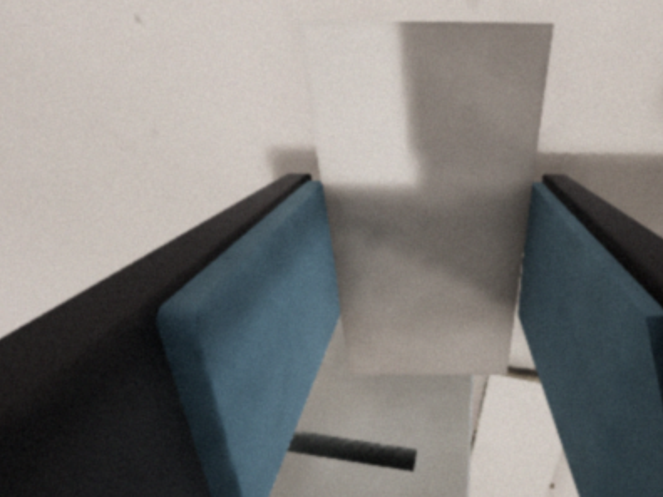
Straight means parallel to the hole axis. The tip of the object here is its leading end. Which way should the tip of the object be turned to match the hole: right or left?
Left
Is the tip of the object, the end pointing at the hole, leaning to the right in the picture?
Yes
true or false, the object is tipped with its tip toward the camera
false
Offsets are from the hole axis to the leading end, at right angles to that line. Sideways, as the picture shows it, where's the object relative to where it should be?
Too far right
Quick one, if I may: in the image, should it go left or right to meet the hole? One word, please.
left
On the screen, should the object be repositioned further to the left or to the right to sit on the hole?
It should be repositioned further to the left.
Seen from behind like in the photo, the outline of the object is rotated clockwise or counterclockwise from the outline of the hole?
counterclockwise
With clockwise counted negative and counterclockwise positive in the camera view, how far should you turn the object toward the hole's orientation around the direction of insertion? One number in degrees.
-7°
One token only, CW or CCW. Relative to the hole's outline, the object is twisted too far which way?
CCW
